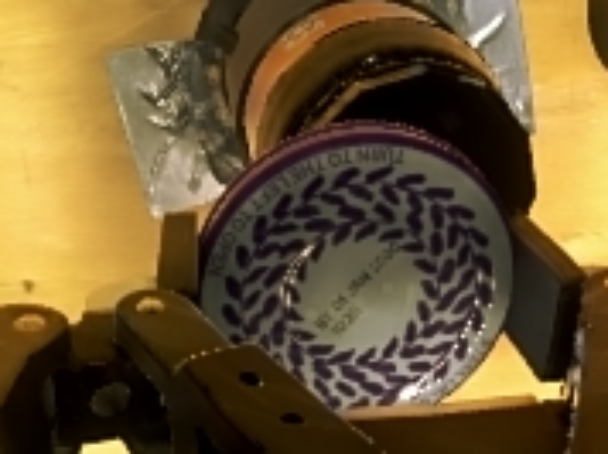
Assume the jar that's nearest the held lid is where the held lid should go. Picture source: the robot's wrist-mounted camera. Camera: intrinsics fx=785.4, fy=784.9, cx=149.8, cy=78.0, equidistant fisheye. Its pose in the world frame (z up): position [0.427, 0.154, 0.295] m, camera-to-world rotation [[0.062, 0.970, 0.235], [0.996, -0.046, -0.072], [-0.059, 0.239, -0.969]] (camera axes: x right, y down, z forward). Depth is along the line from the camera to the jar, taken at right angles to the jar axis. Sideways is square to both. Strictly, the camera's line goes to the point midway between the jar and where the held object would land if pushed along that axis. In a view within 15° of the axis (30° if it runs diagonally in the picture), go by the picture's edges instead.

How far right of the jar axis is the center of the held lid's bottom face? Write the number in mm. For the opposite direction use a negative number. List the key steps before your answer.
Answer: Leading end at (353, 279), jar at (418, 200)
Gap along the axis ≈ 22.6 mm
Pushed straight on, it lands at (336, 232)
Its miss has a component of 88.3 px left
Scale that way ≈ 4.38 px/mm
Offset = 88.3 / 4.38 = 20.2 mm
Final answer: -20.2
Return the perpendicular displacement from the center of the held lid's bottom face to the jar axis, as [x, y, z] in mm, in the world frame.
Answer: [-6.8, 19.2, 0.0]
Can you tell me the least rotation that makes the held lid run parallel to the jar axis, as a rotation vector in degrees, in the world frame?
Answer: [0, 3, 0]
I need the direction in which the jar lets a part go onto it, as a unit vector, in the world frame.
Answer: [0.00, 0.00, -1.00]
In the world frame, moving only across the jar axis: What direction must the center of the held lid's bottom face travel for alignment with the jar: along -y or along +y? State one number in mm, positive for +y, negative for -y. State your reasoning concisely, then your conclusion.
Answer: Move right ≈ 20.2 mm, along [-0.45, 0.89, 0.00]
Move farther from the camera ≈ 2.6 mm, along [0.89, 0.45, 0.00]
y: 20.2 × 0.89 + 2.6 × 0.45 = 19.1 mm
Final answer: 19.1
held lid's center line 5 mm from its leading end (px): (358, 290)
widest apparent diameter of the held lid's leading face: 324 px
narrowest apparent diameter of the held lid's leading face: 283 px
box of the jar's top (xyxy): [289, 72, 536, 312]
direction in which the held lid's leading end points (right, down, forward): [0.06, -0.18, 0.98]
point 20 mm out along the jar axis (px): (443, 237)
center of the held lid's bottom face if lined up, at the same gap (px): (446, 242)
